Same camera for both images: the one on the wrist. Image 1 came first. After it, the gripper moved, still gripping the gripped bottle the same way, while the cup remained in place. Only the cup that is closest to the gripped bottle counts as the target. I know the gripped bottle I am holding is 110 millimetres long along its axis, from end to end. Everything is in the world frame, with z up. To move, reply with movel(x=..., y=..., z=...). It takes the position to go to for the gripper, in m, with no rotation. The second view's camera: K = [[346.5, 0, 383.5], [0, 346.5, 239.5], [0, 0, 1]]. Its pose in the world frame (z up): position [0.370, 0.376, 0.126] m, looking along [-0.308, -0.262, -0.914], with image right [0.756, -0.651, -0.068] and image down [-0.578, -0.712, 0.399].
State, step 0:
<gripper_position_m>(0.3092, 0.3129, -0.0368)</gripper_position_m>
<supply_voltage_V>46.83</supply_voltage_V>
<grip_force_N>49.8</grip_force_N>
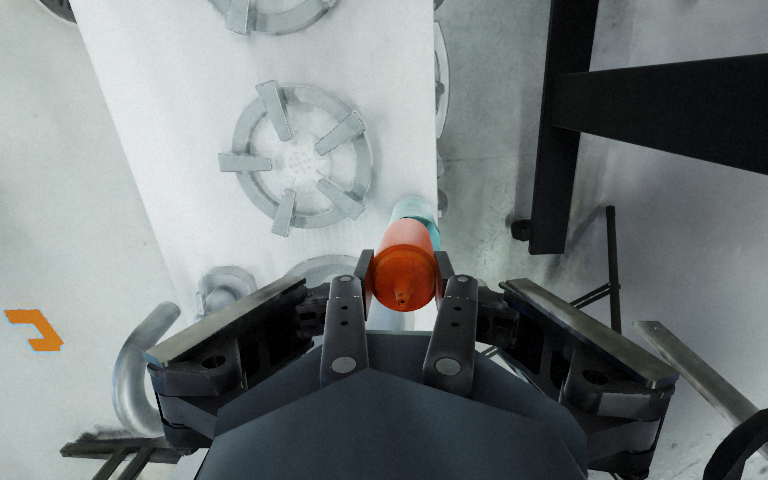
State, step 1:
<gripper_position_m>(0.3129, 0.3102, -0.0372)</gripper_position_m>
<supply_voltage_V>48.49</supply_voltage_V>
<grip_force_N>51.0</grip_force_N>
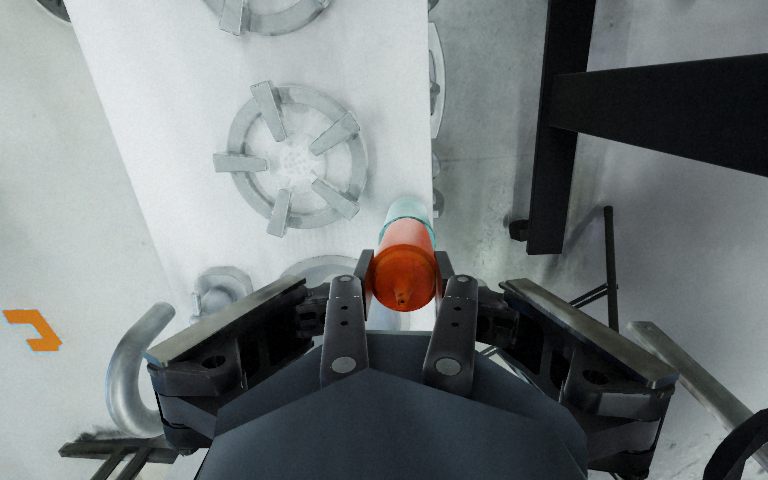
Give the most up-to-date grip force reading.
51.0 N
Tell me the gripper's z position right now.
-0.0372 m
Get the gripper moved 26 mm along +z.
movel(x=0.3129, y=0.3102, z=-0.0112)
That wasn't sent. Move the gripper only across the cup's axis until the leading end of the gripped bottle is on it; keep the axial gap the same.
movel(x=0.3039, y=0.2993, z=-0.0372)
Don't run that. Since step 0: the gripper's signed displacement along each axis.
(0.0037, -0.0027, -0.0004)
